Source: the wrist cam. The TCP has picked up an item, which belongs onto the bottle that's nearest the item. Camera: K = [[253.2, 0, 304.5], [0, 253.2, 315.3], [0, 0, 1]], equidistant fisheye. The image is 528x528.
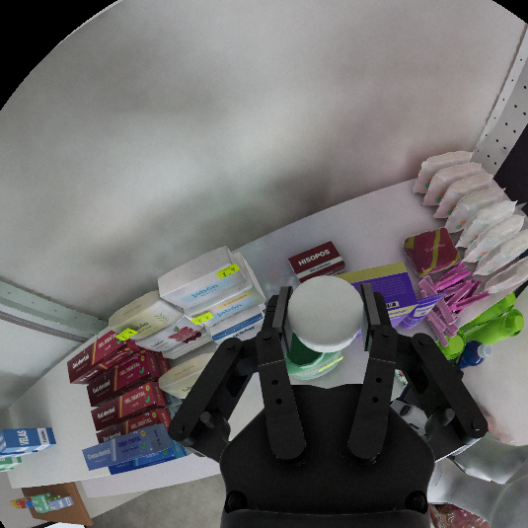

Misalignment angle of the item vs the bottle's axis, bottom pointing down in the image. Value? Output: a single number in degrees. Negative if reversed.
-2
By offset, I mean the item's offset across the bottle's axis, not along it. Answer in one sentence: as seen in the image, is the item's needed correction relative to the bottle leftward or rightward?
Its needed correction is leftward.
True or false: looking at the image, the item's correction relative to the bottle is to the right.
False
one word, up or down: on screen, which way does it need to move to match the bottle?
down
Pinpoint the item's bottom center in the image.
(326, 321)
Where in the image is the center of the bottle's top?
(300, 343)
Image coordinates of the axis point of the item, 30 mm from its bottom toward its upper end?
(326, 311)
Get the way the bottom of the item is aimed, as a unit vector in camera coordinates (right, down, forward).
[0.09, 0.21, 0.97]
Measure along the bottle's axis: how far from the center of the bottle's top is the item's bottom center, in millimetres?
Unclear from nearly end-on: roughly 22 to 43 mm. A look from the side would settle it.
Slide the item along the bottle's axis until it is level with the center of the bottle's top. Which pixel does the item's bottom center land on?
(326, 329)
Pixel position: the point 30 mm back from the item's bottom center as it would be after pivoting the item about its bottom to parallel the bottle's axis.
(325, 309)
